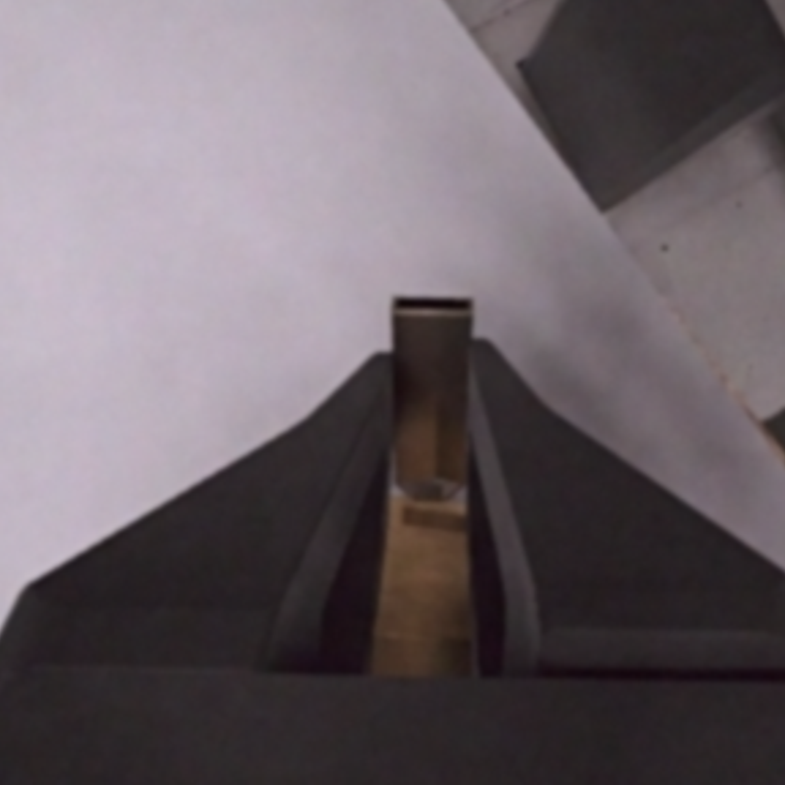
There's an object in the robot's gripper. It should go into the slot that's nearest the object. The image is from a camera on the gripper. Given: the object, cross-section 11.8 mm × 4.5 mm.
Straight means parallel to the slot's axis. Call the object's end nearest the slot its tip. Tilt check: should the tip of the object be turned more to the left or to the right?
left

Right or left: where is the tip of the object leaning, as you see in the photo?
right

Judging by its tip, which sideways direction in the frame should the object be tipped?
Left

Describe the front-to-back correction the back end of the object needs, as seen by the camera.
Leaning away from the camera

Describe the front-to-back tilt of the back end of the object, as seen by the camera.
Leaning toward the camera

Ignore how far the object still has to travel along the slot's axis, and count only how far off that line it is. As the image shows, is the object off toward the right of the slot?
No

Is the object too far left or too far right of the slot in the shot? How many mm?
Left, 2.6 mm
